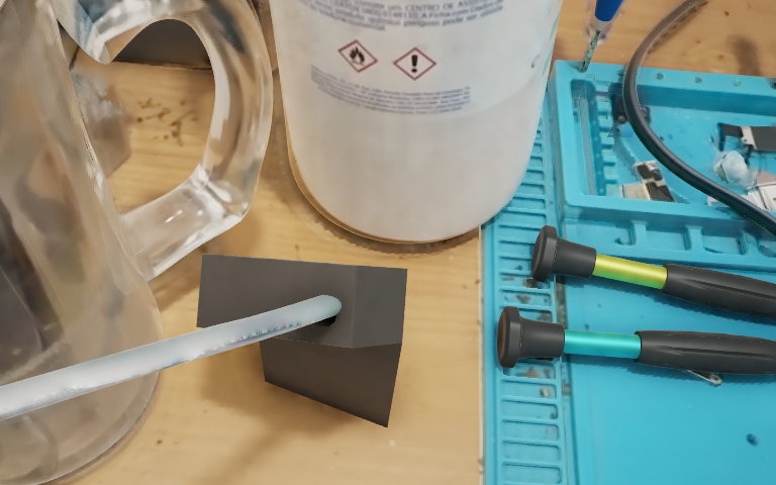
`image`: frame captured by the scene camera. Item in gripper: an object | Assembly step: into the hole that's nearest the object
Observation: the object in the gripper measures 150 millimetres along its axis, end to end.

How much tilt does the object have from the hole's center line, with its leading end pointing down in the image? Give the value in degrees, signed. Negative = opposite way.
-9

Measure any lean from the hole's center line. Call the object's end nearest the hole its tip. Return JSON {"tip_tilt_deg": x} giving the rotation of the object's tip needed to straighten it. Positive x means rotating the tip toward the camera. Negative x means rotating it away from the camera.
{"tip_tilt_deg": 4}

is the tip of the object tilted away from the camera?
yes

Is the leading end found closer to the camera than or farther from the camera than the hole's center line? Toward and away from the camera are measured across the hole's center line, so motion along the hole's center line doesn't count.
closer

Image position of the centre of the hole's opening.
(320, 313)

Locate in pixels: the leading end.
(332, 303)

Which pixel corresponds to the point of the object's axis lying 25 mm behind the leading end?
(267, 325)

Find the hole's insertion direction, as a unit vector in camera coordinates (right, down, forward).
[0.49, 0.06, 0.87]

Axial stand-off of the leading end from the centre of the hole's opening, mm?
1.6 mm

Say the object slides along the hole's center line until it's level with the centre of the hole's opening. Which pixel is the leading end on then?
(336, 303)

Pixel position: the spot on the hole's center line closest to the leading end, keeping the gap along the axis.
(316, 313)

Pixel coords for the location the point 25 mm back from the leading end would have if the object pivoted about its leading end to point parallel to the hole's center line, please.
(258, 304)

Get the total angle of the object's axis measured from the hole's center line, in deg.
9
